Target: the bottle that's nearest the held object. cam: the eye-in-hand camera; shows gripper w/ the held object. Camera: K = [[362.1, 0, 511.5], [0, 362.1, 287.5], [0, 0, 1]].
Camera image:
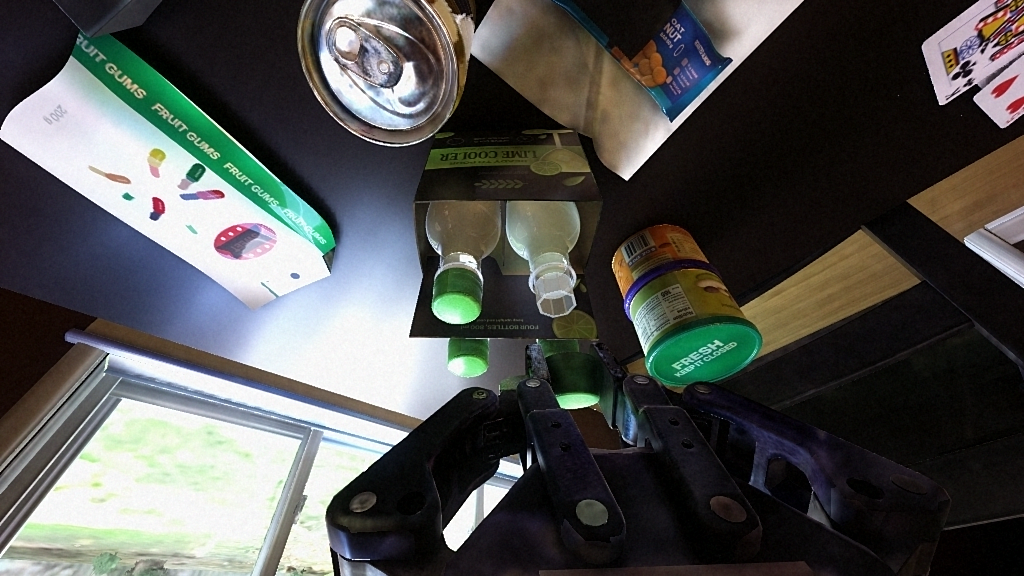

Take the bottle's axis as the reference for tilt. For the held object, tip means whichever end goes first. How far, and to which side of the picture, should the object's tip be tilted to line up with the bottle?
3° to the left
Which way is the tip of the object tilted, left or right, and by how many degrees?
Right, 3 degrees
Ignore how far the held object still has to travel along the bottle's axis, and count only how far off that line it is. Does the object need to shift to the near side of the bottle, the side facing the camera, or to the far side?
near
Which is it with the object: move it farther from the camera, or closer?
Move it closer to the camera, 2 mm.
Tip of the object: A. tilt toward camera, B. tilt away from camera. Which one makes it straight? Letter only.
B
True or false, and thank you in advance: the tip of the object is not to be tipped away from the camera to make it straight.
False
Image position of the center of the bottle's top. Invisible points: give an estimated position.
(556, 304)
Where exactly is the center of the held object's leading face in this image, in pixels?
(567, 363)
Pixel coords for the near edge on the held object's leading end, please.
(564, 351)
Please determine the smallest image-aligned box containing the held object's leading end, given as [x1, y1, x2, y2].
[538, 351, 595, 373]
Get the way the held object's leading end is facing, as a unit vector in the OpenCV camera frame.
[-0.03, -0.83, 0.55]
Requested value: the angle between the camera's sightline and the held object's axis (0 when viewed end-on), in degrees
69°
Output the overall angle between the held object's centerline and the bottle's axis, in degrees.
12°
